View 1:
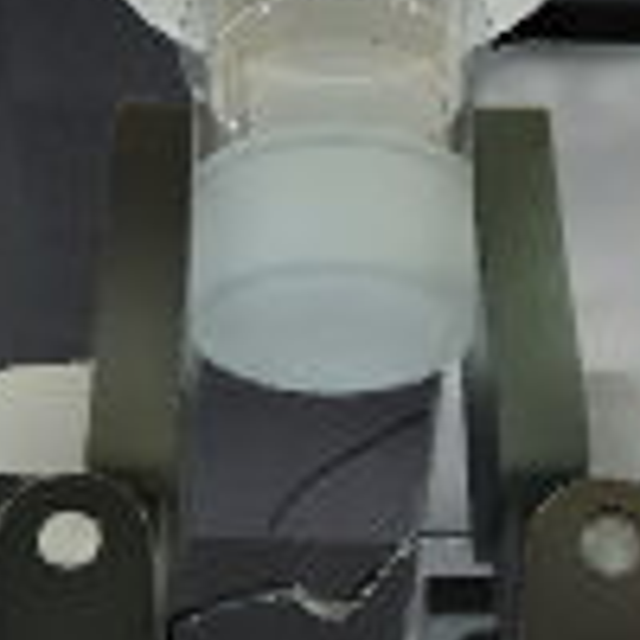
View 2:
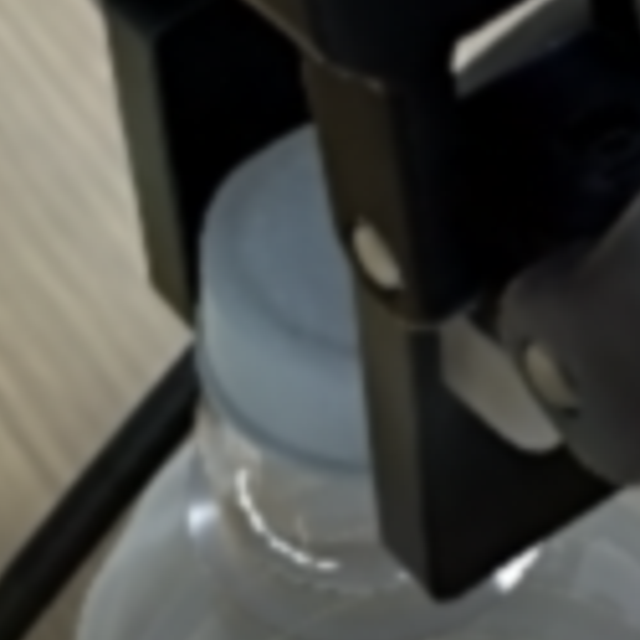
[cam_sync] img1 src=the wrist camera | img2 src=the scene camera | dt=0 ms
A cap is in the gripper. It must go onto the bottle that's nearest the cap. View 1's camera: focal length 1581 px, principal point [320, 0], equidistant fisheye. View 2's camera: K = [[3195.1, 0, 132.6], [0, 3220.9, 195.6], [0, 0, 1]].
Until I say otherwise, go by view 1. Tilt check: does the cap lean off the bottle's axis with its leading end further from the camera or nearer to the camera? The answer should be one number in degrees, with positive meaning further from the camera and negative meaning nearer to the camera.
-7
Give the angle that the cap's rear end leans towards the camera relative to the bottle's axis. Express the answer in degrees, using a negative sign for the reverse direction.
-7
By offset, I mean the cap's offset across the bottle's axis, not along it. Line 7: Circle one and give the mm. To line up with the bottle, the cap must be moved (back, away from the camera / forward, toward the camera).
Forward, toward the camera, 3.5 mm
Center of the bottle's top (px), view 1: [336, 139]
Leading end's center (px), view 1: [334, 214]
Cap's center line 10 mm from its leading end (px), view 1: [334, 310]
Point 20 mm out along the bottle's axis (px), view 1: [338, 314]
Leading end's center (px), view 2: [380, 335]
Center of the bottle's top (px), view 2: [353, 403]
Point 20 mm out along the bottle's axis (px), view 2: [318, 253]
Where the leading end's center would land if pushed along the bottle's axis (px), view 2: [390, 380]
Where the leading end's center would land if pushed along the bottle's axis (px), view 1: [333, 164]
